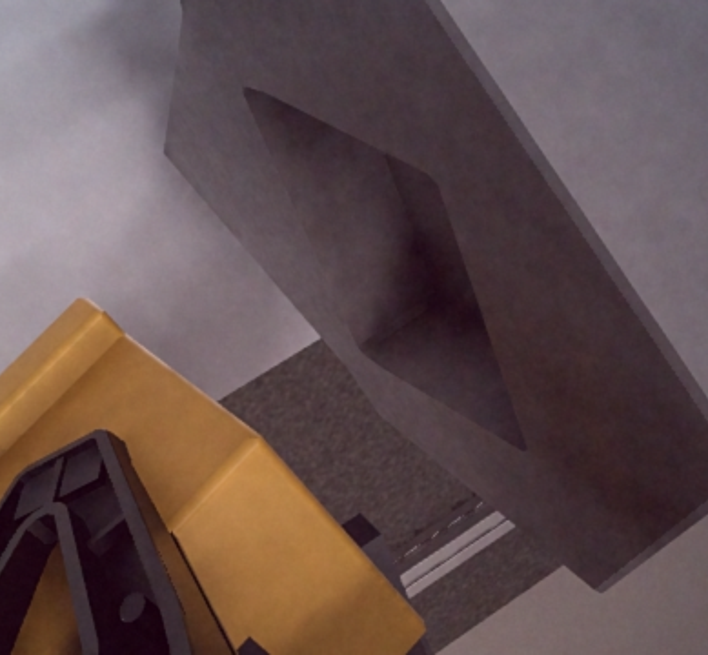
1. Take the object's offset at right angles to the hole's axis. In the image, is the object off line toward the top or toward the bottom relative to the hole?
Toward the bottom
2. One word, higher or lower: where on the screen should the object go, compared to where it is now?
higher
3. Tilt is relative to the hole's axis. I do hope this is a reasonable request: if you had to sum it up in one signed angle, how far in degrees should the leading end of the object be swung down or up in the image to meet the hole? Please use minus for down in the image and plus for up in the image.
-11.5°
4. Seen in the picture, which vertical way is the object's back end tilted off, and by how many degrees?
Down, 11.5°
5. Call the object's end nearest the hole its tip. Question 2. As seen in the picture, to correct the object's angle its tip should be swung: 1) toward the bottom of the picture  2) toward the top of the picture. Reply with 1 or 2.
1
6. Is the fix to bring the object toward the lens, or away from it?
Away from the lens, 1.2 mm.
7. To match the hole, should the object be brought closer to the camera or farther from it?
Farther
